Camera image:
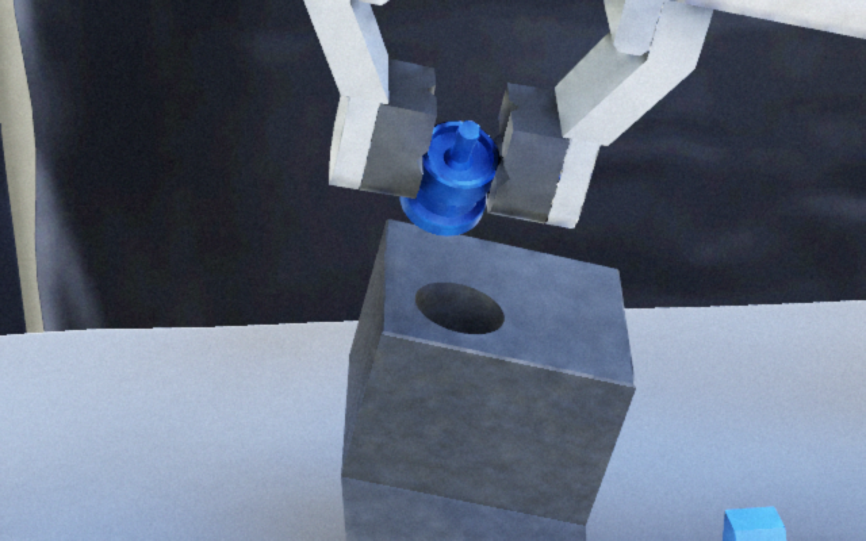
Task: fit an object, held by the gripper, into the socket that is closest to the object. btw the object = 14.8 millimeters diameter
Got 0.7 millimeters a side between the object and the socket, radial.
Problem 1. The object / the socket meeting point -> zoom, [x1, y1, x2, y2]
[160, 40, 560, 440]
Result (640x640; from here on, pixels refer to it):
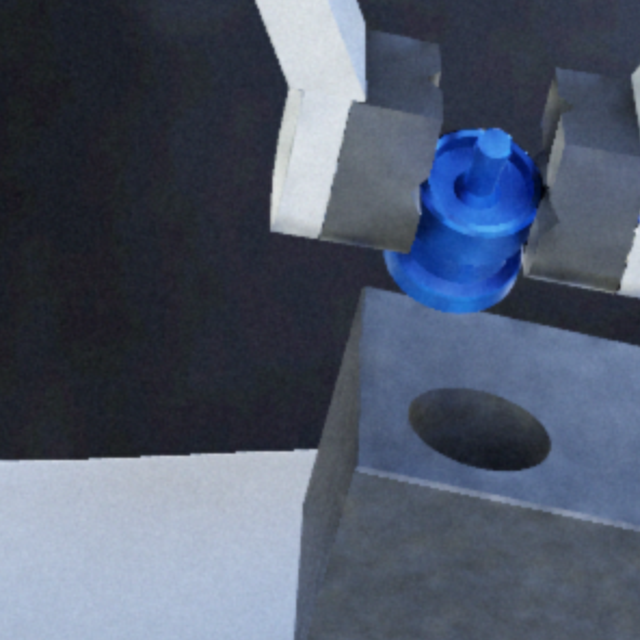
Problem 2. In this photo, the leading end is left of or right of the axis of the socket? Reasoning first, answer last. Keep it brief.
Leading end at (450, 258), socket at (479, 428)
Gap along the axis ≈ 16.9 mm
Pushed straight in, it lands at (412, 388)
Its miss has a component of 75.9 px left
Scale that way ≈ 9.12 px/mm
Offset = 75.9 / 9.12 = 8.3 mm
So: left
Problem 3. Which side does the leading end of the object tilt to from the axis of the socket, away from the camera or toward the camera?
away
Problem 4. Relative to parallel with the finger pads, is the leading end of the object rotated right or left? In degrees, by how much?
0 deg
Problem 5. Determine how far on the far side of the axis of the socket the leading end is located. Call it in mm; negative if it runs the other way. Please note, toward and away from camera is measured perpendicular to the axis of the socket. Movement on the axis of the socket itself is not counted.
4.1
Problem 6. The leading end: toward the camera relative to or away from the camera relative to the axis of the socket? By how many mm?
away, 4.1 mm
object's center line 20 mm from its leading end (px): (490, 152)
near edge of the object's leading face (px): (431, 312)
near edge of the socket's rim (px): (469, 466)
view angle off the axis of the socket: 59 deg
